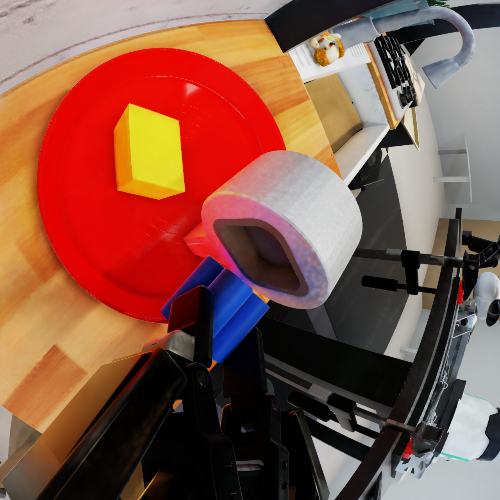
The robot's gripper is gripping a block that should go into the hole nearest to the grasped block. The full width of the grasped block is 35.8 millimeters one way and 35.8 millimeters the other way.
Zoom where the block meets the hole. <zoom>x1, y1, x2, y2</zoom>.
<zoom>150, 210, 310, 370</zoom>
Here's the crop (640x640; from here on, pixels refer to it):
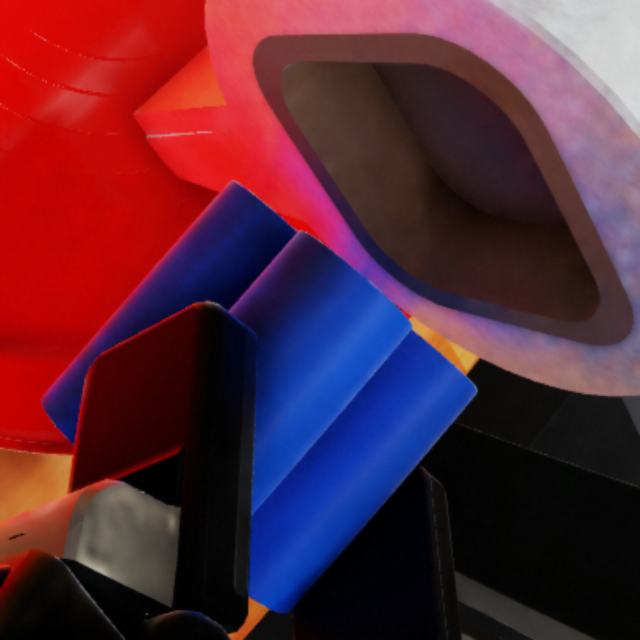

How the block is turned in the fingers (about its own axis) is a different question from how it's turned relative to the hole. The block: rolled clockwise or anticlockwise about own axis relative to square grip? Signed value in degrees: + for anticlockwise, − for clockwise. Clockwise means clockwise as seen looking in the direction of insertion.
-7

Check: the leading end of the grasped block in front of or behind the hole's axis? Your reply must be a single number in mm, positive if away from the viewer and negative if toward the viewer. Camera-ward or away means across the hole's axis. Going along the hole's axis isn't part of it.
21.0

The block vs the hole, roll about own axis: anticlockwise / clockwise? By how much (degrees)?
clockwise, 7 degrees

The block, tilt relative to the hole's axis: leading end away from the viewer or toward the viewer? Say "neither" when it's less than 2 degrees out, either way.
toward

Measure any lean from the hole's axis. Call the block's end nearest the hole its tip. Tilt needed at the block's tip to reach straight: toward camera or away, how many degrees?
Away, 16°

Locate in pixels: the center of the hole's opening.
[433, 194]

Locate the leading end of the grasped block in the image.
[353, 286]

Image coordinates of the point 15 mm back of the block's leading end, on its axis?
[279, 372]

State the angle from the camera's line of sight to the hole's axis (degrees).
63 degrees

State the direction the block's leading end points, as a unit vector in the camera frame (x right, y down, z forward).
[0.64, -0.74, 0.20]

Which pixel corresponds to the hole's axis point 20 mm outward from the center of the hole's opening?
[326, 318]

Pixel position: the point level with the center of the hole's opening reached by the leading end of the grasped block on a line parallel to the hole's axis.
[387, 247]
